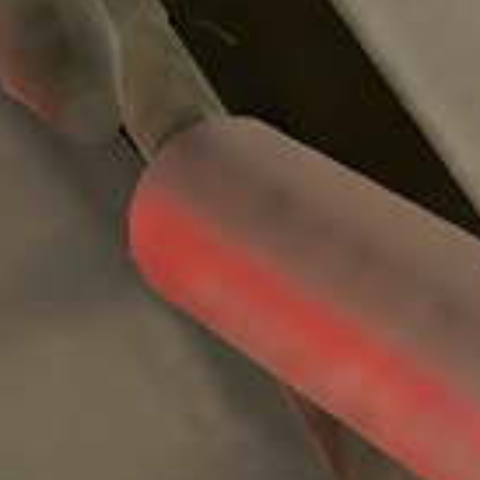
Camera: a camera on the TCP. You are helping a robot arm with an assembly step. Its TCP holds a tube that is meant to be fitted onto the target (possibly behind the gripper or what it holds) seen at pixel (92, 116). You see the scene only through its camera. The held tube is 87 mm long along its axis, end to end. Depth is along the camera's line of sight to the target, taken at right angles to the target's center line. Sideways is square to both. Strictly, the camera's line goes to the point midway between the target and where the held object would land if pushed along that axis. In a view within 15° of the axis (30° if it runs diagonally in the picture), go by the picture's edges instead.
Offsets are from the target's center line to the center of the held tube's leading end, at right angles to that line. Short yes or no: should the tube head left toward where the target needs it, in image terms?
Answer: Yes

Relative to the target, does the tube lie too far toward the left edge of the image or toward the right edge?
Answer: It lies too far toward the right edge.

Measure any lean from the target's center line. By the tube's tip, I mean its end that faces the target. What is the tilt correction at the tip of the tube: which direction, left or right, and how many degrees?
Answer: Right, 14°
